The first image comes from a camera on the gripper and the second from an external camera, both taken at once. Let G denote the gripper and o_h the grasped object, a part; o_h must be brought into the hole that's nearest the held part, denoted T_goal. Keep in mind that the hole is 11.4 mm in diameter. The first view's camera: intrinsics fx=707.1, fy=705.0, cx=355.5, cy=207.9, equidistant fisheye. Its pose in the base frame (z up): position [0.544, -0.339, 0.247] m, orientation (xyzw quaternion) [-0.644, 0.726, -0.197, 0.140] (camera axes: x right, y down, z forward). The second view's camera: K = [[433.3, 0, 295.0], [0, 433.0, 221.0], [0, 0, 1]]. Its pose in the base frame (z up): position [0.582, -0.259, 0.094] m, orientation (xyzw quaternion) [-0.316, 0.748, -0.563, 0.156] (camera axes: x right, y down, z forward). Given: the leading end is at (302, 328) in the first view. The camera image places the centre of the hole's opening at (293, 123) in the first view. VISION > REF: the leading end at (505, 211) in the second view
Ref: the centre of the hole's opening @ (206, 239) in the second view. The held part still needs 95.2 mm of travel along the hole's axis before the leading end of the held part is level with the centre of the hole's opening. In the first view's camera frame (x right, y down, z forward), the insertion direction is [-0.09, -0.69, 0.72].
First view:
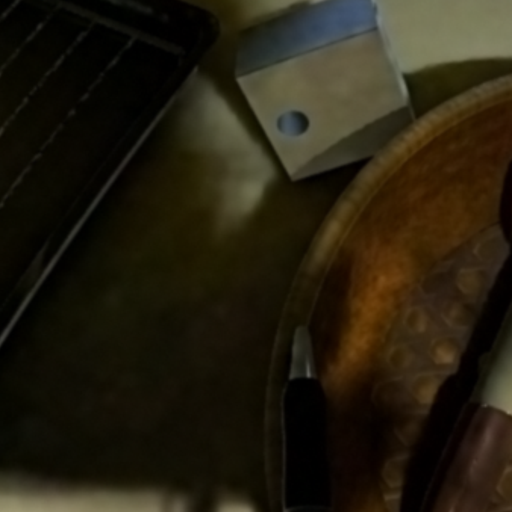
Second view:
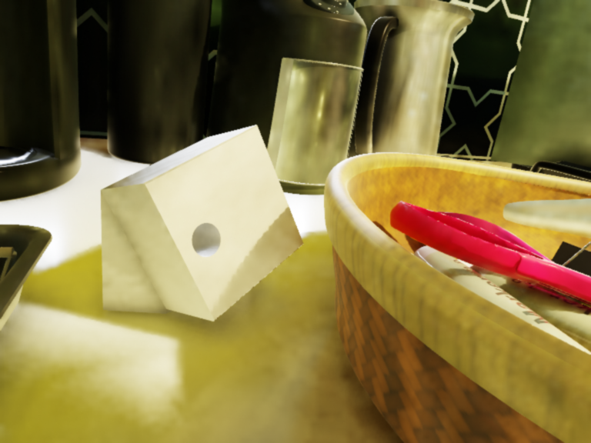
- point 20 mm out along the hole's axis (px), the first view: (294, 159)
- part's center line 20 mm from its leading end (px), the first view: (304, 399)
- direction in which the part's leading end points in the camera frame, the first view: [-0.06, -0.76, 0.64]
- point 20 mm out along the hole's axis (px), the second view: (244, 241)
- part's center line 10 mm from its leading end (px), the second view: (569, 216)
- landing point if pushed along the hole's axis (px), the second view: (205, 218)
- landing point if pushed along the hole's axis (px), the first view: (293, 107)
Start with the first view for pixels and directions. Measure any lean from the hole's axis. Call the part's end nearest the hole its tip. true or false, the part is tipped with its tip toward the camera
true
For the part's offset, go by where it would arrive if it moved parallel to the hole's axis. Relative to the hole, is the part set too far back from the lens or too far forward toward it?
Too far forward toward the lens, 7.2 mm.
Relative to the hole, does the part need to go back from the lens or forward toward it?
Back from the lens, 7.2 mm.
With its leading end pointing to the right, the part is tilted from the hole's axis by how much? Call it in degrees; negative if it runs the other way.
+1
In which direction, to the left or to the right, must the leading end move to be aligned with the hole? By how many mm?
0.4 mm left
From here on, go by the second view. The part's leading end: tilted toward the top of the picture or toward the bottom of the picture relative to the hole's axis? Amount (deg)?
6 degrees up
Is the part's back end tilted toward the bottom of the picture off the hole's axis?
yes
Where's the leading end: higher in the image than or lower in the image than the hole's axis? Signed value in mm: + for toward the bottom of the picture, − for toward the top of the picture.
-7.2
